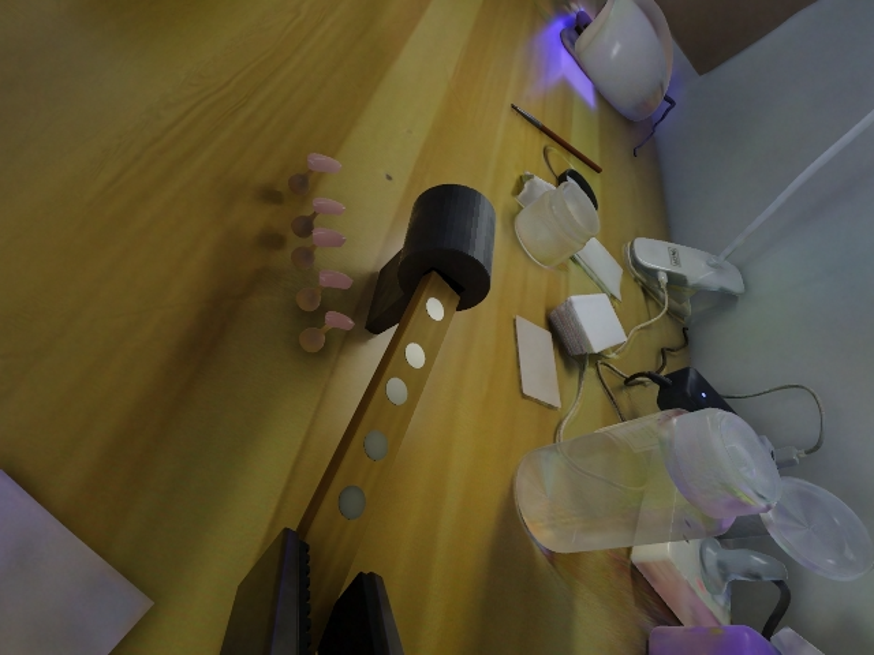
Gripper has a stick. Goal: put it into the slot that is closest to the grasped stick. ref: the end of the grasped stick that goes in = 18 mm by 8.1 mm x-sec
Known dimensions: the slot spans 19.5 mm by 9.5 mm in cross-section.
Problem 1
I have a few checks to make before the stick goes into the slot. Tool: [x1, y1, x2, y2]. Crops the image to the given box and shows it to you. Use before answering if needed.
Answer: [330, 220, 520, 410]
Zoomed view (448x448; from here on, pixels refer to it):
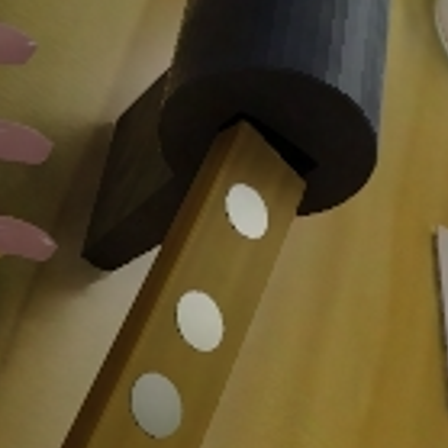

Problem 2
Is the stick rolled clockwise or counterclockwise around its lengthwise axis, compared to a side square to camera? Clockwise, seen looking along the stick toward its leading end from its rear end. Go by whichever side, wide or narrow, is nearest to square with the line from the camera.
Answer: clockwise

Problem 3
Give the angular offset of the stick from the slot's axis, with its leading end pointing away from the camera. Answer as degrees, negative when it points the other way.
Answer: +4

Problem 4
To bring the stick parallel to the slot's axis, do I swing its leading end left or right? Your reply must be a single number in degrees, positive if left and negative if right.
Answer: +11

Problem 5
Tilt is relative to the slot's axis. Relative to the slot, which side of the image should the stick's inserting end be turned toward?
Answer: Left

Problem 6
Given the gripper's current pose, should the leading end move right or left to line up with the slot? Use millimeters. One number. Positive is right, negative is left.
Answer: +0.3

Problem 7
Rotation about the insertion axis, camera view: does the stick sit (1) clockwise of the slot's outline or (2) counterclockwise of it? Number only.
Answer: 1
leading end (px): (263, 158)
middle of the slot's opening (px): (266, 148)
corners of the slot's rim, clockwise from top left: (209, 133), (242, 108), (322, 163), (288, 185)
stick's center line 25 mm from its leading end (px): (219, 255)
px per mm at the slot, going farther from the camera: 3.6
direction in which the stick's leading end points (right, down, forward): [0.30, -0.71, 0.64]
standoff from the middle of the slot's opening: 2.3 mm
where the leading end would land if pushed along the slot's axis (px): (264, 148)
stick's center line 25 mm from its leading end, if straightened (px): (245, 267)
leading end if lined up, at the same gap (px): (264, 158)
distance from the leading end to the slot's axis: 0.3 mm
